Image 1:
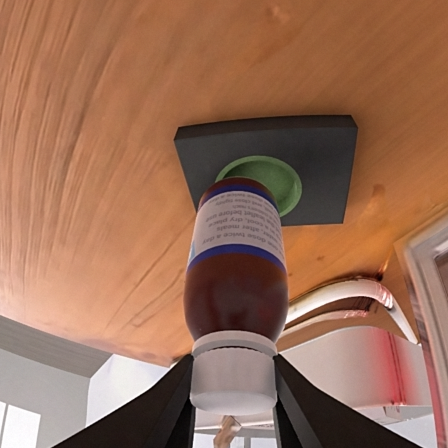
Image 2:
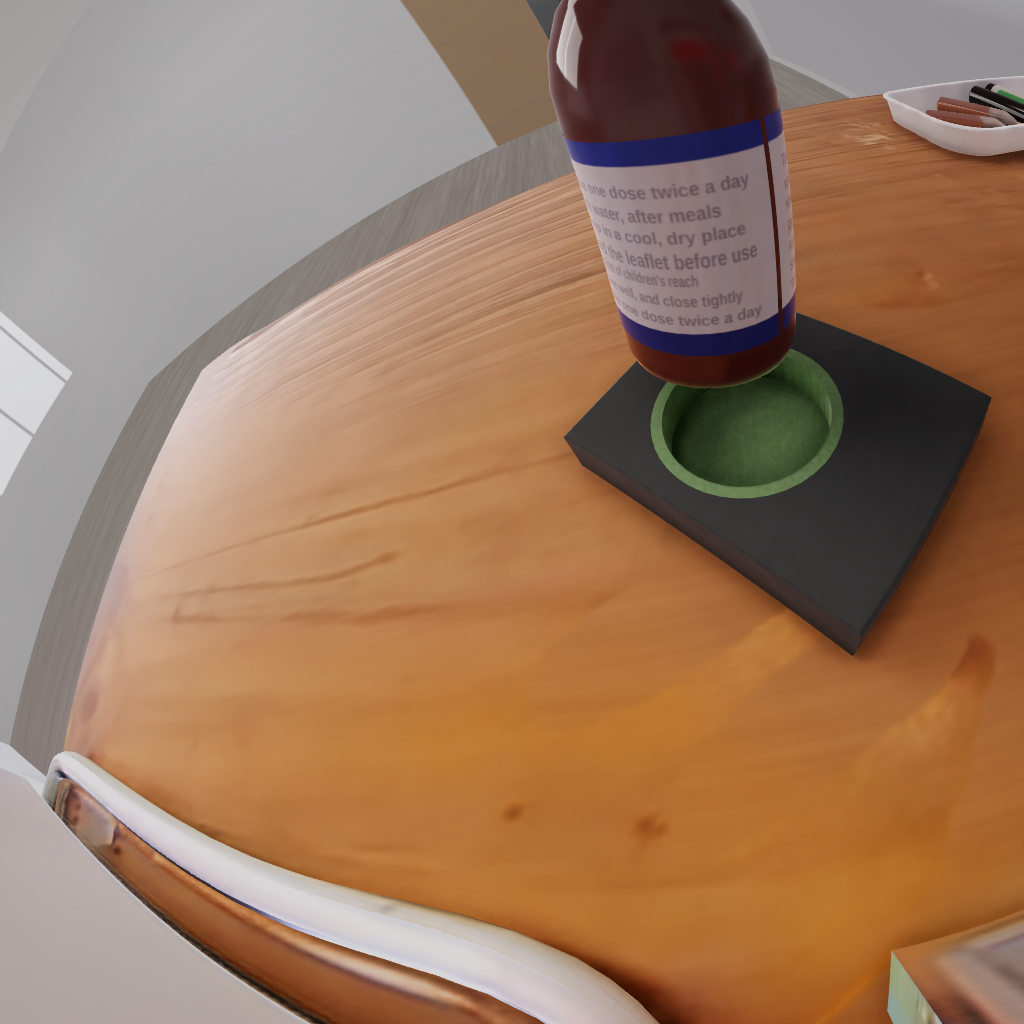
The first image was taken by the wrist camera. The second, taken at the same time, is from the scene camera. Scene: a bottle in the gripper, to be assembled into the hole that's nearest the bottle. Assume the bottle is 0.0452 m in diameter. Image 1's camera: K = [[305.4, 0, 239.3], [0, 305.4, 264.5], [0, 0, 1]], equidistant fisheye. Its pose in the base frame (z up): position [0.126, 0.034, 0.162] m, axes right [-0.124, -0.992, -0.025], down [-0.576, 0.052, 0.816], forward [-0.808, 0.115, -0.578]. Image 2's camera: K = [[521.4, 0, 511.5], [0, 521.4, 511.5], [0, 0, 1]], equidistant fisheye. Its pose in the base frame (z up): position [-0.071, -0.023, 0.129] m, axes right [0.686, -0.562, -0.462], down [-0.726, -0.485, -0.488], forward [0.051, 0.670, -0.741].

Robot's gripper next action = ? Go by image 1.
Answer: Swing the bottle's tail end 8° to the far side, pivoting on its leading end. Shift the bottle 11.6 mm right and 4.0 mm to the far side. Then slide it straight in.
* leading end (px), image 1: [238, 207]
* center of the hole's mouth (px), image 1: [258, 191]
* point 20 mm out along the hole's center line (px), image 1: [258, 214]
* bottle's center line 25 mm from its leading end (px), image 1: [237, 235]
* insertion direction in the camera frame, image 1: [0.02, -0.82, 0.58]
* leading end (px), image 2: [711, 338]
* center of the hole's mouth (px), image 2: [745, 411]
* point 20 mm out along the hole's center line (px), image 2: [734, 360]
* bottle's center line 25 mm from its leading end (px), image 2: [699, 255]
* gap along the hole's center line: 18.3 mm
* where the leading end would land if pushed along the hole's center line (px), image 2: [723, 384]
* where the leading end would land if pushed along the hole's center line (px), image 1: [239, 186]
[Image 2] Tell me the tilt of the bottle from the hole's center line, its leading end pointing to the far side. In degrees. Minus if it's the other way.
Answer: -5
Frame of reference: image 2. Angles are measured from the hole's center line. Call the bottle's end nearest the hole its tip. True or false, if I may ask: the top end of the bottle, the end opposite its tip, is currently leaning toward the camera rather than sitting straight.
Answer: False
